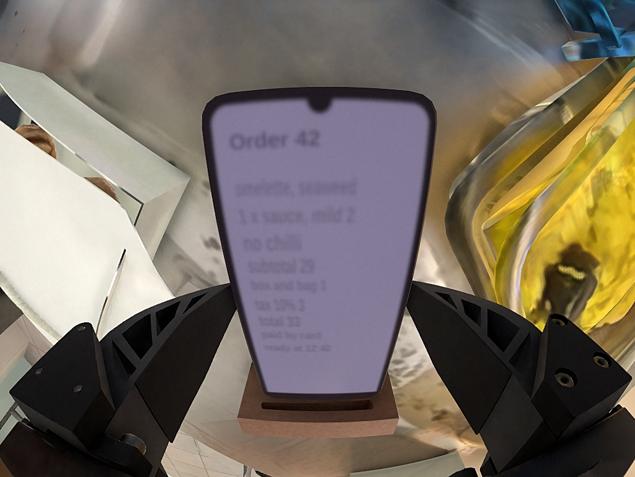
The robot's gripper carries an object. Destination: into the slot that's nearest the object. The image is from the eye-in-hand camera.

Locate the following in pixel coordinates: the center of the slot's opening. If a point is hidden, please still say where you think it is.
(317, 406)

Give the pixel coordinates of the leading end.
(321, 396)

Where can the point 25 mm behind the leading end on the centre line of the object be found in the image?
(321, 377)

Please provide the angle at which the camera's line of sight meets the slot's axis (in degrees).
34

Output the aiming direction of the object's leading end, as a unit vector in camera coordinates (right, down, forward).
[0.01, 0.87, 0.50]

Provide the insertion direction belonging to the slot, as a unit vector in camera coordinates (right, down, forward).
[0.01, 0.93, 0.36]

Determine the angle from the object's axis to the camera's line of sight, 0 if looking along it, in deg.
27

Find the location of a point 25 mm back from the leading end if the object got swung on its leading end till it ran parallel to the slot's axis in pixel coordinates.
(321, 372)

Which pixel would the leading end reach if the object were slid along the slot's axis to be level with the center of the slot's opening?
(321, 406)

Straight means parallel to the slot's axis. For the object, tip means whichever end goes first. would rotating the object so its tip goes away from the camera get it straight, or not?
no

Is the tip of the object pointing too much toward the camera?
No
